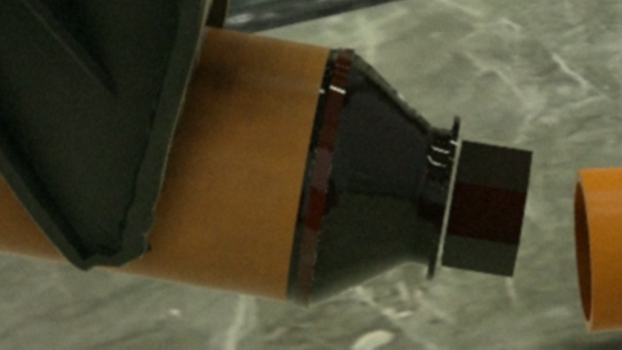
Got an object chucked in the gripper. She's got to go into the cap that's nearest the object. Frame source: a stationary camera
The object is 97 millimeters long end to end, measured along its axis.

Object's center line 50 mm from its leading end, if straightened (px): [224, 230]
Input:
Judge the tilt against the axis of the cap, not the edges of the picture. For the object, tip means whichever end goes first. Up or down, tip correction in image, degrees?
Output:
Up 13.6°
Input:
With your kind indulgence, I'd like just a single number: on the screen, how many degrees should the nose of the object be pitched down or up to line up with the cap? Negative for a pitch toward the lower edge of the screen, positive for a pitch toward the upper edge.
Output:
+13.6°
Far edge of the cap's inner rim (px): [576, 251]
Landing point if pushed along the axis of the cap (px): [587, 207]
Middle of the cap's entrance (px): [583, 251]
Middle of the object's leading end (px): [523, 211]
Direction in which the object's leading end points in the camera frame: [0.98, 0.17, -0.02]
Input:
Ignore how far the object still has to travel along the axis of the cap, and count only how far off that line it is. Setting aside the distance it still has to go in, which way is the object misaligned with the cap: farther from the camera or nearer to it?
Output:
Nearer
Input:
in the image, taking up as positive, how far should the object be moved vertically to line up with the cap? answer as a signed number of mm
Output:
-7.3 mm
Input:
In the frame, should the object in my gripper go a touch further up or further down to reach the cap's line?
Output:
down
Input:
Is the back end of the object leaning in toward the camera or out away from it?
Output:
away
